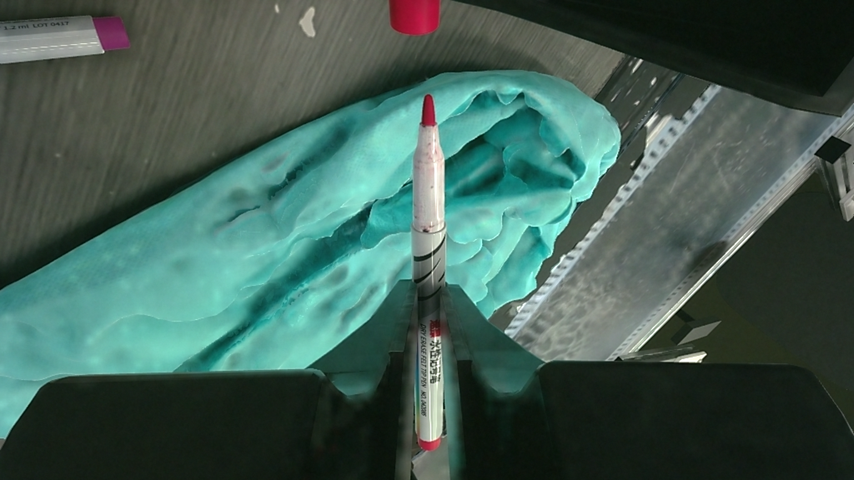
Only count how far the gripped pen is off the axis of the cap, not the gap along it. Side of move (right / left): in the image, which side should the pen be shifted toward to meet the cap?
Left

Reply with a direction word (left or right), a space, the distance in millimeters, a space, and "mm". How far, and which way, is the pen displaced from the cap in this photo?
right 3 mm

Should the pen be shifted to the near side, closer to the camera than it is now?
No

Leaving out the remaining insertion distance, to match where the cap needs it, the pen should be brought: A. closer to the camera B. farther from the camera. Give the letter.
B

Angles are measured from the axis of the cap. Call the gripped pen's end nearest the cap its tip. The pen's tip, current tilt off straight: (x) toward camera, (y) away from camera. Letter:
y
